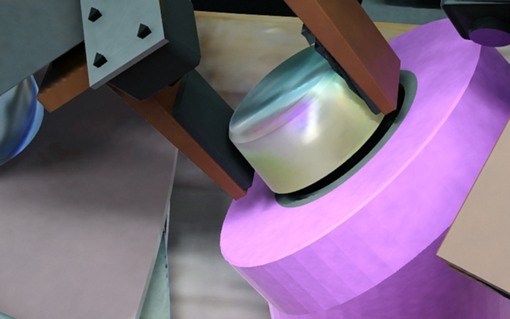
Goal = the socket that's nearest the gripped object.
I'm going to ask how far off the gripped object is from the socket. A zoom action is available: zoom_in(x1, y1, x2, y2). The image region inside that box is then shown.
zoom_in(230, 0, 480, 250)
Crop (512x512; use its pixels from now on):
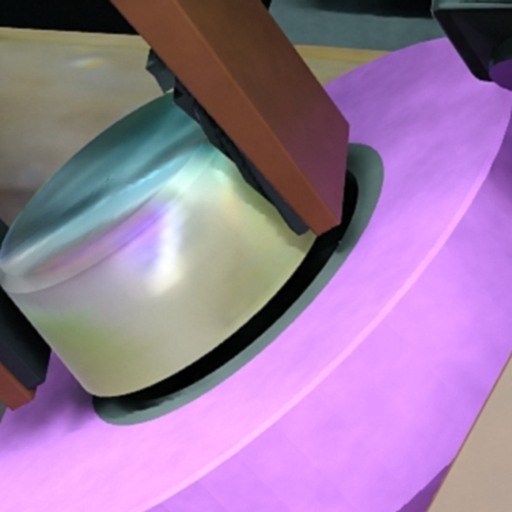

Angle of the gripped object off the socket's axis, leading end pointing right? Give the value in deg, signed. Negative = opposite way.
-4.0

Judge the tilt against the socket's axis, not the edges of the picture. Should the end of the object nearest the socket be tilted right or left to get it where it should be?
right

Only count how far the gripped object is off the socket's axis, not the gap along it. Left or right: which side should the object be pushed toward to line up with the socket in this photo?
right

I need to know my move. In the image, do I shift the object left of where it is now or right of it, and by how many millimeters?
Right of it, 4.5 mm

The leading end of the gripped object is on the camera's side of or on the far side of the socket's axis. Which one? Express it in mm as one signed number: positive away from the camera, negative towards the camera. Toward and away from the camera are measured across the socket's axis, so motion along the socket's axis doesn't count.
-1.2

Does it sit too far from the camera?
No.
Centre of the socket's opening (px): (235, 281)
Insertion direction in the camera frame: [0.67, 0.68, 0.30]
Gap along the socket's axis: 3.5 mm
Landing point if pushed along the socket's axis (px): (215, 304)
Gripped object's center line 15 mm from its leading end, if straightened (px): (136, 220)
